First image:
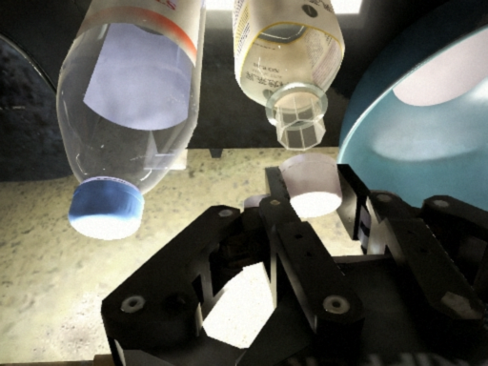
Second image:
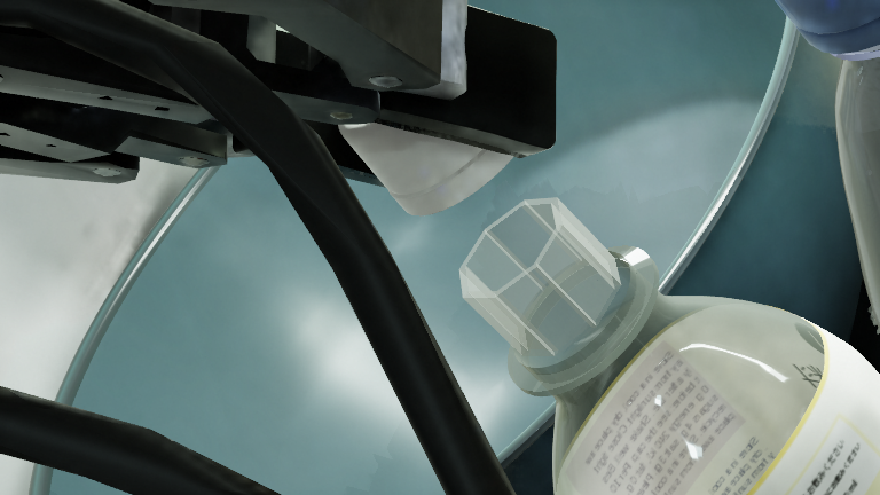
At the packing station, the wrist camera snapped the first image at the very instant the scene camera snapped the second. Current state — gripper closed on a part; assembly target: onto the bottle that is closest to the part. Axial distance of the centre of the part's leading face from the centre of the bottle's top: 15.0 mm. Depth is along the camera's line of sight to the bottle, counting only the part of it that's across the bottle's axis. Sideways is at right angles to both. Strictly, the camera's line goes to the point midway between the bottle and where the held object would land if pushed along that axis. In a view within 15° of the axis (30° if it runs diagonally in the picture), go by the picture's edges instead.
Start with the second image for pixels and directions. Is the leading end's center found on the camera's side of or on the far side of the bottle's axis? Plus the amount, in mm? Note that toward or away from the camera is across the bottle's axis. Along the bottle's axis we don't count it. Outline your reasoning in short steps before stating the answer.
The second image: leading end at (469, 156), bottle at (509, 247)
The first image: leading end at (306, 169), bottle at (301, 135)
Let g be the gap along the axis, d the offset away from the second image's camera, and s the offset to the right in the second image
s ≈ 6.0 mm
In the second image it looks 16.2 mm out along the axis: 0.89 g + 0.45 d = 16.2
In the first image it looks -0.4 mm across the axis (right is positive): 0.65 d - 0.76 s = -0.4
Solving: g = 15.0 mm, d = 6.4 mm
=> Far side, 6.4 mm
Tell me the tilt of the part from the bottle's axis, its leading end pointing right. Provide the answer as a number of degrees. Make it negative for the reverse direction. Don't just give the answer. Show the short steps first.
Leading end at (469, 156)
10 mm back along its center line: (434, 115)
If it were straight, that would be at (432, 118)
The difference has a component of 3.3 px right
At about 5.83 px/mm, that's 3.3 / 5.83 = 0.6 mm
Its back end leans asin(0.6 / 10) = 3° that way, so its leading end points left
=> -3
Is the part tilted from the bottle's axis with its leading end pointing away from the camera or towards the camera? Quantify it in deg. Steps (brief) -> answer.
Leading end at (469, 156)
10 mm back along its center line: (434, 115)
If it were straight, that would be at (432, 118)
The difference has a component of 1.0 px away from the camera
At about 2.28 px/mm, that's 1.0 / 2.28 = 0.4 mm
Its back end leans asin(0.4 / 10) = 2° that way, so its leading end points towards the camera
=> Towards, 2 deg
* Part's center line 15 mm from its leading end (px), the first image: (310, 196)
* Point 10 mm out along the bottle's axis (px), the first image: (303, 151)
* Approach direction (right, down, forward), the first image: [-0.03, -0.82, 0.57]
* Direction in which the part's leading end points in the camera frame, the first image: [-0.04, -0.86, 0.51]
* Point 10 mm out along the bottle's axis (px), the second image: (473, 210)
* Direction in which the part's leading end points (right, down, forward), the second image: [0.61, 0.69, 0.39]
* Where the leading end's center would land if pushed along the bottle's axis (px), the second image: (522, 212)
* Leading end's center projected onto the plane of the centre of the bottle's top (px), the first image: (302, 146)
